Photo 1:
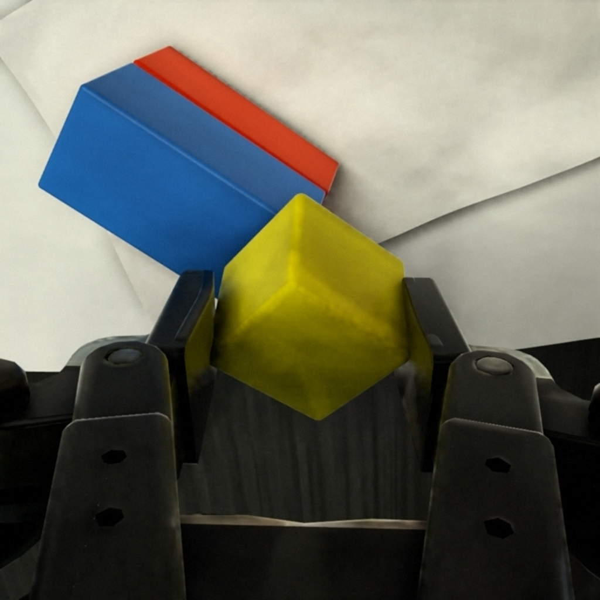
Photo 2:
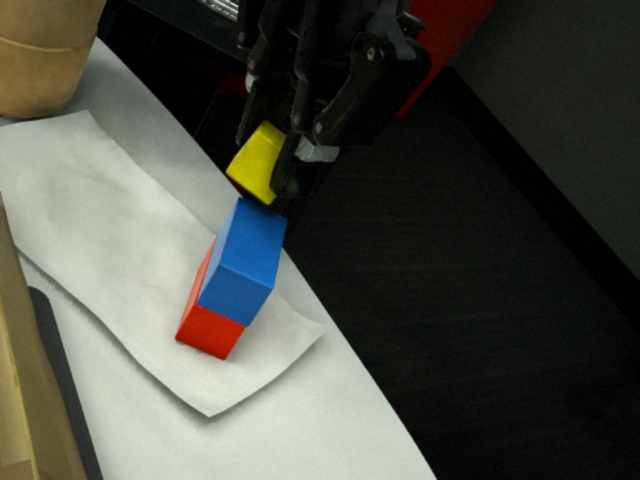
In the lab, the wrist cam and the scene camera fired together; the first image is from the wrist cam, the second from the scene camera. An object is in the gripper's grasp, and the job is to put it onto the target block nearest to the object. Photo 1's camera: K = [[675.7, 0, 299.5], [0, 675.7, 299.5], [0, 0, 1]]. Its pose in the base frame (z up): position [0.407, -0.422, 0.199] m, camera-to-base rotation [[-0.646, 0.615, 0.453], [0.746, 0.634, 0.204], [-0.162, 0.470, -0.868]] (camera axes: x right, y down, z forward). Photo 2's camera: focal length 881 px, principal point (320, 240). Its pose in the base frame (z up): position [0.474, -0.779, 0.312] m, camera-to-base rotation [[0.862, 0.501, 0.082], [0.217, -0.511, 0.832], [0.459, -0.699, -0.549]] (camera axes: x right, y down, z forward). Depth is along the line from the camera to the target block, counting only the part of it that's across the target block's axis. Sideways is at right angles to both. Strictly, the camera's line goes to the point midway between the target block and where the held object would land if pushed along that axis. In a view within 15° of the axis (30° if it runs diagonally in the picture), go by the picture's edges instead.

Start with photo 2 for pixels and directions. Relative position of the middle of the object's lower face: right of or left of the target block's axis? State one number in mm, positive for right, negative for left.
-16.9
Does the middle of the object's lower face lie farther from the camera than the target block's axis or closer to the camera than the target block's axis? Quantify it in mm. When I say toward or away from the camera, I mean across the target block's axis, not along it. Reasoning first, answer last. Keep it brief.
Photo 2: leading end at (250, 182), target block at (255, 239)
Photo 1: leading end at (313, 263), target block at (170, 210)
Let g be the gap along the axis, d the offset away from photo 2's camera, and s the offset to the right in photo 2
s ≈ -16.9 mm
In photo 2 it looks 23.7 mm out along the axis: 0.81 g + 0.58 d + 0.01 s = 23.7
In photo 1 it looks 29.6 mm across the axis (right is positive): 1.0 d + 0.05 s = 29.6
Solving: g = 7.7 mm, d = 30.4 mm
Answer: 30.4 mm farther
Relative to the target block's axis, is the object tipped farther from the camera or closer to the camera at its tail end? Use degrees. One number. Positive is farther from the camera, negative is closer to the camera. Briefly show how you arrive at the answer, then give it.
If it were straight, the object would be seen about 58° from end-on
It's seen about 72° from end-on
Its tail end leans 72 - 58 = 14° farther from the camera, so its leading end points closer to the camera
Answer: 14
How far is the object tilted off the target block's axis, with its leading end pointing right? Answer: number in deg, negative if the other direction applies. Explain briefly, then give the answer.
Leading end at (250, 182)
20 mm back along its center line: (273, 153)
If it were straight, that would be at (266, 153)
The difference has a component of 5.9 px right
At about 2.0 px/mm, that's 5.9 / 2.0 = 3.0 mm
Its tail end leans asin(3.0 / 20) = 9° that way, so its leading end points left
Answer: -9
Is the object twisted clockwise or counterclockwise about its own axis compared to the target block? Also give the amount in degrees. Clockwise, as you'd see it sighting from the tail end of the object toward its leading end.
8 degrees clockwise
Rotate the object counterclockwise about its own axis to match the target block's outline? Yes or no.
yes
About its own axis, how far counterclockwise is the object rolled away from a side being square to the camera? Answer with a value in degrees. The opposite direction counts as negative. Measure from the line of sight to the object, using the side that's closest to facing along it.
3
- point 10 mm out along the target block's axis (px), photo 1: (155, 226)
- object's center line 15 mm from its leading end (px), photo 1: (309, 313)
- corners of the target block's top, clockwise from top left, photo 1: (79, 81), (311, 234), (248, 322), (34, 187)
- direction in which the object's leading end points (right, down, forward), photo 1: [0.06, -0.70, 0.71]
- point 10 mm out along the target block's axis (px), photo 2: (264, 225)
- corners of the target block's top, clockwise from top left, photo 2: (239, 194), (288, 218), (274, 289), (218, 263)
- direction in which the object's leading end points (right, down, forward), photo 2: [-0.62, 0.72, 0.30]
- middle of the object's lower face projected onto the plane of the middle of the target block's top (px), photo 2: (244, 193)
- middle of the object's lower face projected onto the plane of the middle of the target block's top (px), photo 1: (318, 249)
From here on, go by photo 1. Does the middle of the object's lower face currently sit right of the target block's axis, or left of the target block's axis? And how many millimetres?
32.8 mm right
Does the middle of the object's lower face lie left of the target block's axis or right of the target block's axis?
right
